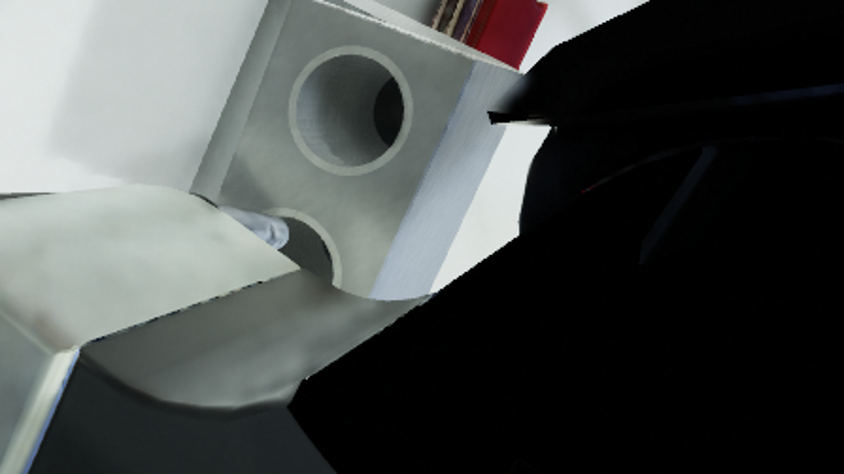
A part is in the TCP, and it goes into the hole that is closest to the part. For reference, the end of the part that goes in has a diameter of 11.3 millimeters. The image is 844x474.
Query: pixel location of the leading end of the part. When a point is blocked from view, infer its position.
[275, 232]
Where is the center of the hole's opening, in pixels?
[283, 268]
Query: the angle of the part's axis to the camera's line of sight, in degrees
30 degrees
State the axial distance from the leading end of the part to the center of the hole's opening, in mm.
0.8 mm
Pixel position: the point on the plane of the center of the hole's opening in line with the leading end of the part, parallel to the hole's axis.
[277, 232]
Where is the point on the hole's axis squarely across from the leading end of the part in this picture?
[280, 269]
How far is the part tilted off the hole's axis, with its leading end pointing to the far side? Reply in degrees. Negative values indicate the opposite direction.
-4
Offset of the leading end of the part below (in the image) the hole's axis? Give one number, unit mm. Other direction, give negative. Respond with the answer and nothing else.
-4.9
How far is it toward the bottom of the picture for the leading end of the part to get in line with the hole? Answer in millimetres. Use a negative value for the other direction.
4.9
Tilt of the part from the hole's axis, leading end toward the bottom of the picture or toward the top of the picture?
Down
